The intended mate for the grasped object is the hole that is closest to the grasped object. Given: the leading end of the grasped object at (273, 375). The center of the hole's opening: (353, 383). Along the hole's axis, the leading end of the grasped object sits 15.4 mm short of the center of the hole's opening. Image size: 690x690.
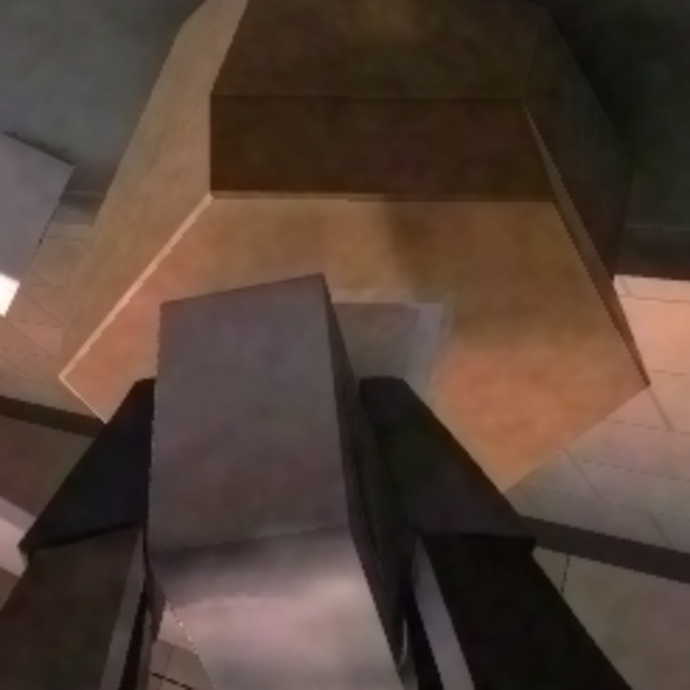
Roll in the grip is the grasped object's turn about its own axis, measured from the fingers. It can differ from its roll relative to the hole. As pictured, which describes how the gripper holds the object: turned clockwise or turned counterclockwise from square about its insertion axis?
It's held turned counterclockwise from square.

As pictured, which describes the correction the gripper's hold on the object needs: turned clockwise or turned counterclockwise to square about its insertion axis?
It needs to be turned clockwise.

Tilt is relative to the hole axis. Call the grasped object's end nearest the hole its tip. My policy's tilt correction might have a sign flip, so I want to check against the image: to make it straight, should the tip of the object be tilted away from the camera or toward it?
The tip should be tilted toward the camera.

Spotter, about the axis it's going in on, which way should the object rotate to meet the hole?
Clockwise

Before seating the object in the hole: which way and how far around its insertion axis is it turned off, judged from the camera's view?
counterclockwise 16°

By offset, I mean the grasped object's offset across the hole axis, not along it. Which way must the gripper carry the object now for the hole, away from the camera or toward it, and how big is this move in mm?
Away from the camera, 23.7 mm.

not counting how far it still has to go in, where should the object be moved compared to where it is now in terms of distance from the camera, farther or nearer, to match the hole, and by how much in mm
farther, 23.7 mm
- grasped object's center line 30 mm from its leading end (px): (284, 582)
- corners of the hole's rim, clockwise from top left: (286, 301), (446, 303), (412, 455), (273, 453)
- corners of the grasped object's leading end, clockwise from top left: (160, 296), (321, 266), (375, 446), (233, 468)
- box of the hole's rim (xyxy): [273, 301, 446, 455]
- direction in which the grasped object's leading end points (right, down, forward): [0.03, -0.58, 0.81]
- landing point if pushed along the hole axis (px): (268, 289)
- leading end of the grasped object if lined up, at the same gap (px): (364, 469)
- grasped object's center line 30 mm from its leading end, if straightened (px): (286, 589)
